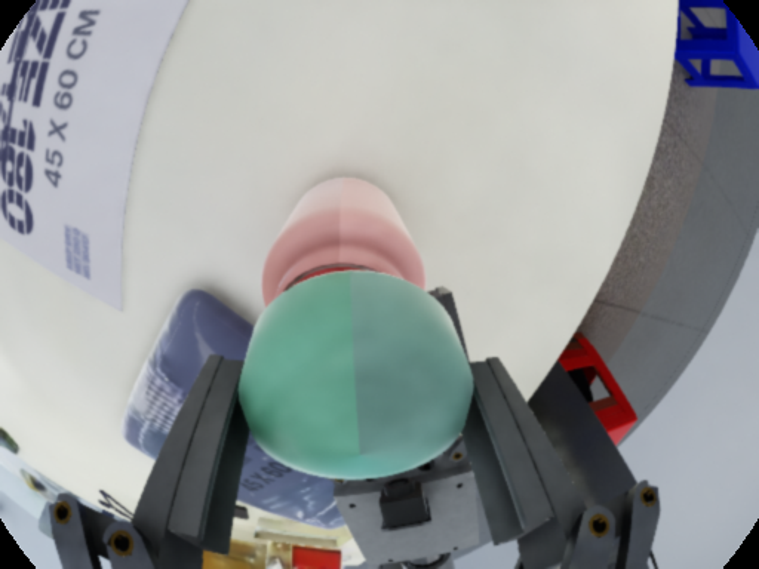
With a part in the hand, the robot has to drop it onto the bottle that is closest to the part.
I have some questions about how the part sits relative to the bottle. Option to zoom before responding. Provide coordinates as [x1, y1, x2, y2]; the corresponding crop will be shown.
[230, 130, 580, 480]
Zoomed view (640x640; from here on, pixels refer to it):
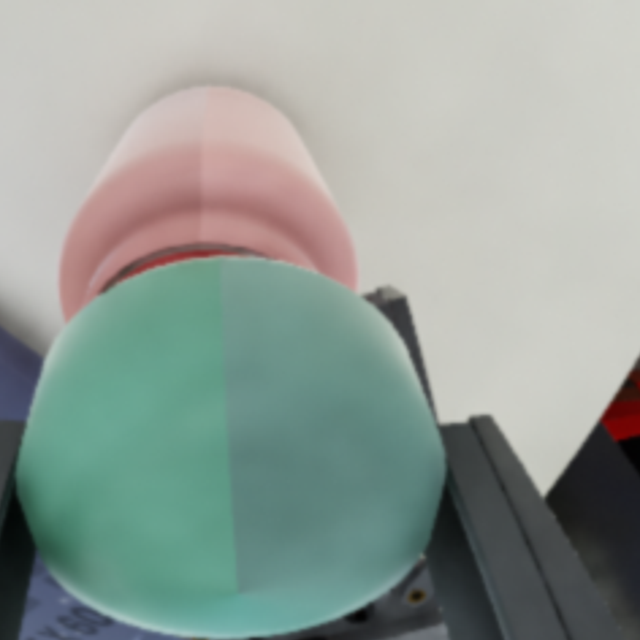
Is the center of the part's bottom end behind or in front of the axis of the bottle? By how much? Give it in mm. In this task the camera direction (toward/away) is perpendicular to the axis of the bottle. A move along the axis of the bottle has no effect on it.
Behind, 3.9 mm
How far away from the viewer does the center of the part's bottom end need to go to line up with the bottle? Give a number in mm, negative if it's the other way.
-3.9
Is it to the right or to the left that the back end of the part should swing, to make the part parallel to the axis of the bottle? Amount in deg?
0°
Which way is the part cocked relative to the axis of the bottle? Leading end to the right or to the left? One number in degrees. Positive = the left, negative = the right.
0
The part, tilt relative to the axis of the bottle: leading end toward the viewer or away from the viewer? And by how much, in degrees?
0°
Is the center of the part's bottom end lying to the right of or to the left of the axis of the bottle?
Right
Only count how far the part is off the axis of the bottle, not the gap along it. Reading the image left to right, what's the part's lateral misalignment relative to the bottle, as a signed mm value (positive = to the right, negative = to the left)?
+4.2 mm
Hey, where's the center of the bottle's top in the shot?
[206, 351]
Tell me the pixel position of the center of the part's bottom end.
[227, 412]
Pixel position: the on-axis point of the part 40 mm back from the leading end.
[238, 589]
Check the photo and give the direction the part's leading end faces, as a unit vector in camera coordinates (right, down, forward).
[-0.10, -0.49, 0.87]
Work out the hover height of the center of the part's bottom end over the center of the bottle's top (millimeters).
15.2 mm
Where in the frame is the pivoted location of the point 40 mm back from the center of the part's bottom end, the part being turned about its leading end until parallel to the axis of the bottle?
[237, 588]
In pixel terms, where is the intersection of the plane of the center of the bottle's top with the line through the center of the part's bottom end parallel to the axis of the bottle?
[225, 365]
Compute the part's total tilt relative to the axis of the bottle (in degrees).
0°
